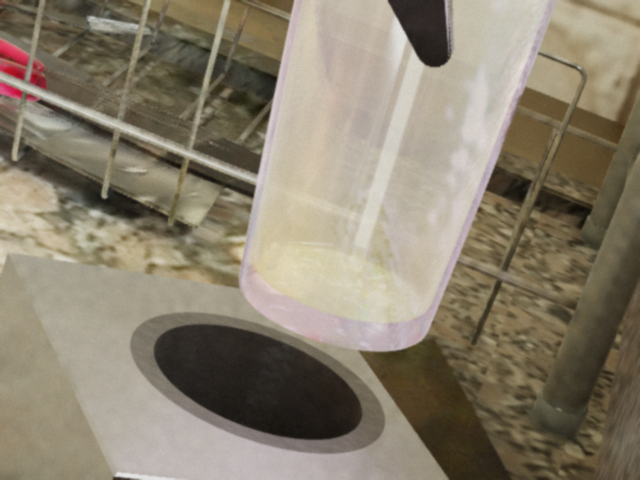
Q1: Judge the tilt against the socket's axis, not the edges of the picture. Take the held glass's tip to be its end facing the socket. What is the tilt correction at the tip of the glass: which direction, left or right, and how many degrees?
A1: Left, 4°

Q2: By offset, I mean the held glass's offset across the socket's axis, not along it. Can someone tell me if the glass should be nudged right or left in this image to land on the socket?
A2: It should be nudged left.

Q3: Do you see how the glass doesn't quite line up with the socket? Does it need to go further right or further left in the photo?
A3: It needs to go further left.

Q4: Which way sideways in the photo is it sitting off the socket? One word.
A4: right

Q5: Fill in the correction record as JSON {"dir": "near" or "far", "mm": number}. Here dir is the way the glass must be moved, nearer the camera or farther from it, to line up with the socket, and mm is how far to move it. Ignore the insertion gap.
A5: {"dir": "near", "mm": 7.4}

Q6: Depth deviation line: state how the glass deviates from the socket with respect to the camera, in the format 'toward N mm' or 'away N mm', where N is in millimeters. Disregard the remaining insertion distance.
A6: away 7.4 mm
